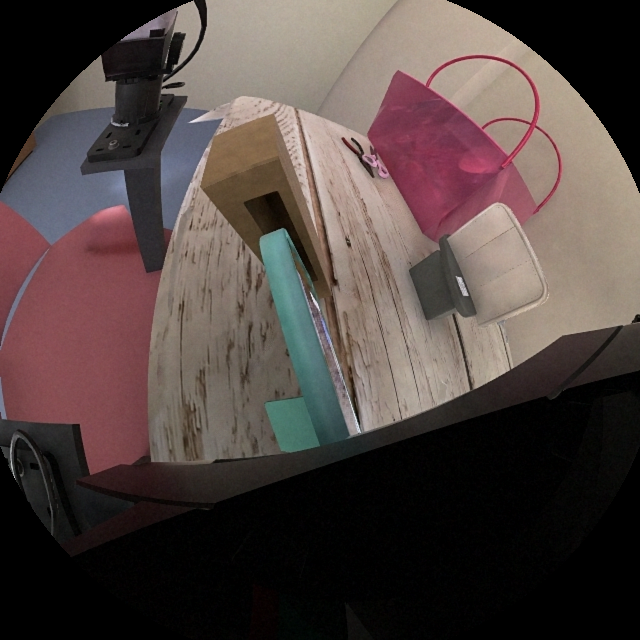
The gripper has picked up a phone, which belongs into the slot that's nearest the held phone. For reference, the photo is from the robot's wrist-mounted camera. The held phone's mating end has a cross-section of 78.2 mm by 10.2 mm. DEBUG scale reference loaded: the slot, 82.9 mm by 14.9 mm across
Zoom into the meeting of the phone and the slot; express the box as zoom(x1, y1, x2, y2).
zoom(110, 200, 470, 560)
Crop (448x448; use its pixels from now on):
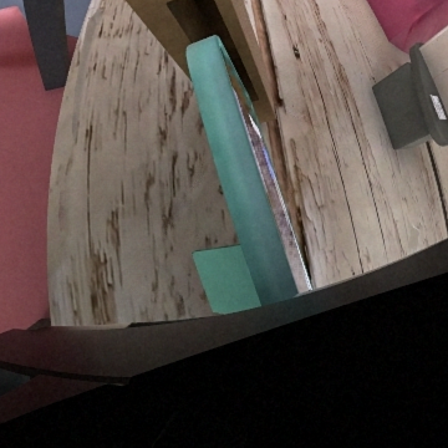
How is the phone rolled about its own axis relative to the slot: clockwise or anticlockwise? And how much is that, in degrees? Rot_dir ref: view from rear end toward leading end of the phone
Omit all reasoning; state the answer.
clockwise, 2 deg
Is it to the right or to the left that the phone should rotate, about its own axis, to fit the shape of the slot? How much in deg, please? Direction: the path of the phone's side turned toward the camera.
left, 2 deg
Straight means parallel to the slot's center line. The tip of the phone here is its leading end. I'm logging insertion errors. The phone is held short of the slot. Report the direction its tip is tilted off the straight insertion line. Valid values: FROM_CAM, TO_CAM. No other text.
TO_CAM
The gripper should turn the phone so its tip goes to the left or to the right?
So the tip goes to the right.
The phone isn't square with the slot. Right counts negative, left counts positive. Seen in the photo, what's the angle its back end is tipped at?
-8°
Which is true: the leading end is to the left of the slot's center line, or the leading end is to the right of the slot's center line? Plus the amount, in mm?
left, 0.3 mm
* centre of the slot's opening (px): (223, 62)
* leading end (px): (224, 73)
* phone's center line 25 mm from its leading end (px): (242, 129)
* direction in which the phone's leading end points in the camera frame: [-0.30, -0.94, 0.16]
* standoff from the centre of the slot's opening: 5.6 mm
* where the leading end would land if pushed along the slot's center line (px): (223, 62)
